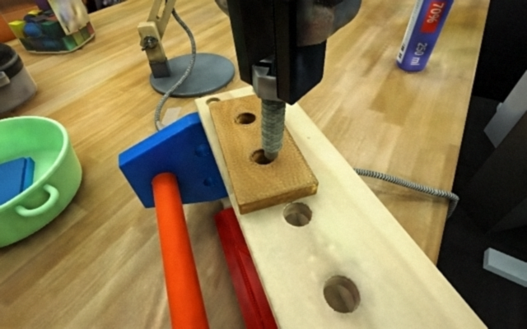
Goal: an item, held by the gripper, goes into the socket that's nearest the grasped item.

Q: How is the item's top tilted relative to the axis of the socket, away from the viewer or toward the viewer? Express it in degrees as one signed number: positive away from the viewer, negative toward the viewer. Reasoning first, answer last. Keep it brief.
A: Bottom at (271, 154)
50 mm back along its center line: (275, 68)
If it were straight, that would be at (269, 66)
The difference has a component of 2.3 px toward the viewer
At about 1.21 px/mm, that's 2.3 / 1.21 = 1.9 mm
Its top leans asin(1.9 / 50) = 2° that way, so its bottom points away from the viewer
So: -2
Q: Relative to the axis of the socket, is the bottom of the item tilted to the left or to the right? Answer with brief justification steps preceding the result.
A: Bottom at (271, 154)
50 mm back along its center line: (275, 68)
If it were straight, that would be at (269, 66)
The difference has a component of 5.2 px to the right
At about 2.51 px/mm, that's 5.2 / 2.51 = 2.1 mm
Its top leans asin(2.1 / 50) = 2° that way, so its bottom points to the left
So: left
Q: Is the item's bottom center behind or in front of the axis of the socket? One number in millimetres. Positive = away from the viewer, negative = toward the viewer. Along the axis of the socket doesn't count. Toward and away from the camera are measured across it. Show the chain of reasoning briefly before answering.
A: Bottom at (271, 154), socket at (263, 156)
Gap along the axis ≈ 2.6 mm
Pushed straight in, it lands at (271, 158)
Its miss has a component of 2.4 px toward the viewer
Scale that way ≈ 1.3 px/mm
Offset = 2.4 / 1.3 = 1.8 mm
So: -1.8
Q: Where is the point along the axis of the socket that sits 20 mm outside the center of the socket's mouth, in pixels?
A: (262, 127)
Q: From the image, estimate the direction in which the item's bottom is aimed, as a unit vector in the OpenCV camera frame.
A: [-0.01, 0.66, 0.75]
